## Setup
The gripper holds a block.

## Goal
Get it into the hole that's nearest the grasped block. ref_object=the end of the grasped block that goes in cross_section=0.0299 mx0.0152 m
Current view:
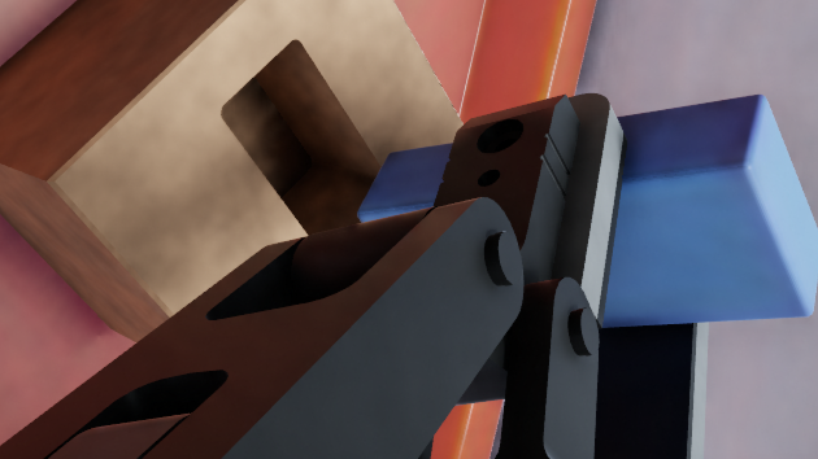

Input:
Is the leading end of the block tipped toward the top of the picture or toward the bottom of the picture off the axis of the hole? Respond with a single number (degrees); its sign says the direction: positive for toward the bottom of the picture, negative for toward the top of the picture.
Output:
20
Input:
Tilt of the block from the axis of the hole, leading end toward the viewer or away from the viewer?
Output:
toward
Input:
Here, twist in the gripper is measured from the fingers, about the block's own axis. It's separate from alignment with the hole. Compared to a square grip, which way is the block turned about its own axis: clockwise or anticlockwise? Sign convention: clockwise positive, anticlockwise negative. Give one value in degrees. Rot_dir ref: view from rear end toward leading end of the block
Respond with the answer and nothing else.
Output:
0
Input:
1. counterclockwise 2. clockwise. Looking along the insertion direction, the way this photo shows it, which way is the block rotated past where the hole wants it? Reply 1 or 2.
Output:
2
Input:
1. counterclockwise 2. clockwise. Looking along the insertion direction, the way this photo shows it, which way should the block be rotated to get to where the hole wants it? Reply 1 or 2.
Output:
1
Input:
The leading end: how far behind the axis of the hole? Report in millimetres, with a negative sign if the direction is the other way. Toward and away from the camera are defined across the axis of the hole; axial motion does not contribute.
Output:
21.1
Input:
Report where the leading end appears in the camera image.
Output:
(414, 246)
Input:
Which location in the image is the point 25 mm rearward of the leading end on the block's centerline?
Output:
(552, 229)
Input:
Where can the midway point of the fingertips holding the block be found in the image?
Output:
(589, 245)
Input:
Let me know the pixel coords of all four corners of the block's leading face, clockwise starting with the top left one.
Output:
(386, 148), (468, 273), (441, 341), (352, 215)
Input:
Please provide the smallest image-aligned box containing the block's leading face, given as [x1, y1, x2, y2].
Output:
[352, 148, 468, 341]
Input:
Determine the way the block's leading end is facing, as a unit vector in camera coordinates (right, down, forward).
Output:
[-0.85, 0.14, 0.51]
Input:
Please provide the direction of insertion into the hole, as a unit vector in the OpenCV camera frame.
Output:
[-0.70, -0.17, 0.69]
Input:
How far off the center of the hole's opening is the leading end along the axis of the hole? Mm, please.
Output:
5.9 mm
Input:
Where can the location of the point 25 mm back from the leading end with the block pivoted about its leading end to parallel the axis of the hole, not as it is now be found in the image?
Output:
(529, 282)
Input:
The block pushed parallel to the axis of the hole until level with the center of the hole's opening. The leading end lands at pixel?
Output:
(390, 239)
